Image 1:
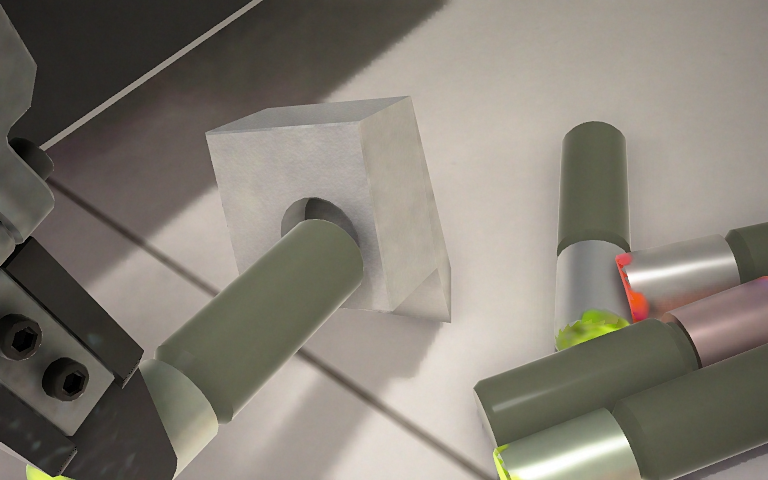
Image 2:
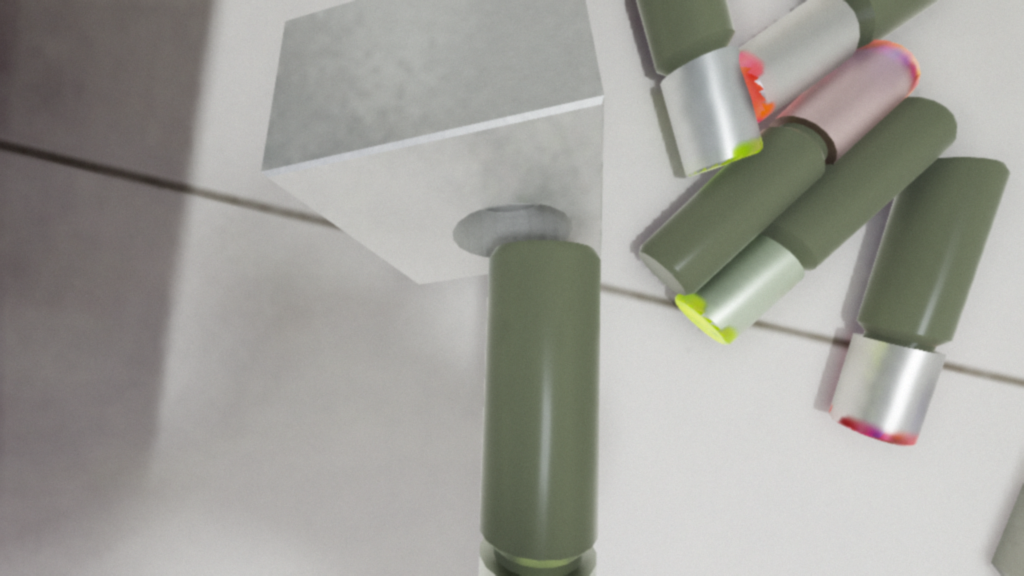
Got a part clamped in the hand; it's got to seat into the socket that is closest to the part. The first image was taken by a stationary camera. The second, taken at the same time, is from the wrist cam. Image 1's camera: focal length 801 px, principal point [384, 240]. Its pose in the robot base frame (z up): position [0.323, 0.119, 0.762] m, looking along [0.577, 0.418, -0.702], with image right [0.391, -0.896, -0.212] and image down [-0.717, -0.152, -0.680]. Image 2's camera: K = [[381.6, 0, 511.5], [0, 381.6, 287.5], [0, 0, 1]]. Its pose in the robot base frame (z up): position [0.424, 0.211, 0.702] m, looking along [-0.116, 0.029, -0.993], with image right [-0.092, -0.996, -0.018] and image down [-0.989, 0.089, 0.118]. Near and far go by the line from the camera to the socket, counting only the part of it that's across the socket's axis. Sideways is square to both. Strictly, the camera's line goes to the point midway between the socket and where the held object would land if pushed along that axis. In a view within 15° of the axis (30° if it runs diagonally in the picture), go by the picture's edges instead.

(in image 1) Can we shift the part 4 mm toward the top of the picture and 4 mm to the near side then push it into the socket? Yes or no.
No. That move goes the wrong way. Tilt the part's rear end 6° toward the top of the picture and 14° to the near side, pivoting on its leading end. Move the part 4 mm toward the top of the picture and 4 mm to the far side. Then slide it straight in.
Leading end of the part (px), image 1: [332, 251]
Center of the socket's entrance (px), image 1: [319, 240]
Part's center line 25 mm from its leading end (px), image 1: [264, 317]
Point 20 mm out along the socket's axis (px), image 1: [272, 273]
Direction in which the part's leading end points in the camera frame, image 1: [0.53, -0.54, 0.66]
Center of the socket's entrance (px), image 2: [512, 234]
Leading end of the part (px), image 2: [544, 250]
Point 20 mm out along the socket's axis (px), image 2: [522, 343]
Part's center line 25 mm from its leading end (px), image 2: [541, 392]
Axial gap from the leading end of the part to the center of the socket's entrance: 4 mm
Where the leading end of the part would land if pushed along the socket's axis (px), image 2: [542, 233]
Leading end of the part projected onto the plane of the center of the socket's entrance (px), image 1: [339, 246]
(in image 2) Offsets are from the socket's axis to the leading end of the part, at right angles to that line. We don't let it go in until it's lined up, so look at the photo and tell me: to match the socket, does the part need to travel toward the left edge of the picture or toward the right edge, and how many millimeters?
Toward the left edge, 5 mm
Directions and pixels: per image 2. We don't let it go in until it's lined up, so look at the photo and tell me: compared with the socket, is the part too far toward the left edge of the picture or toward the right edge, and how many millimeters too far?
Toward the right edge, 5 mm
